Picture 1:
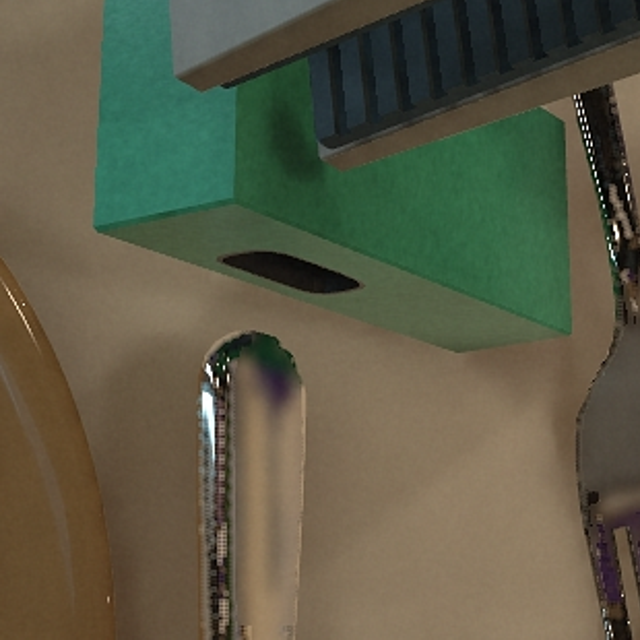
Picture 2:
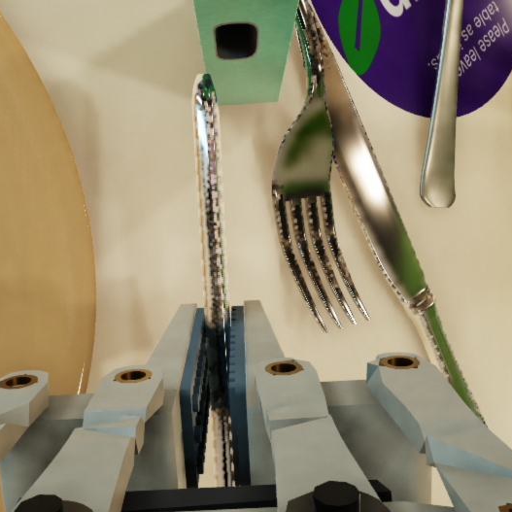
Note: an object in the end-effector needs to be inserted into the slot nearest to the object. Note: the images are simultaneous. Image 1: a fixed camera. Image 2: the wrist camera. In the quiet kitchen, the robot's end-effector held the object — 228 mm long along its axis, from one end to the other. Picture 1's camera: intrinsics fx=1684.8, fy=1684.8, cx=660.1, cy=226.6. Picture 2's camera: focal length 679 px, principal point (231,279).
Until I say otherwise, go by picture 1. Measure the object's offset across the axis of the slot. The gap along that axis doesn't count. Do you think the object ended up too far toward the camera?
No

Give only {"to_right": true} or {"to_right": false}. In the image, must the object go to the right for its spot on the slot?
{"to_right": true}

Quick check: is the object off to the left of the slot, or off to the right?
It's off to the left.
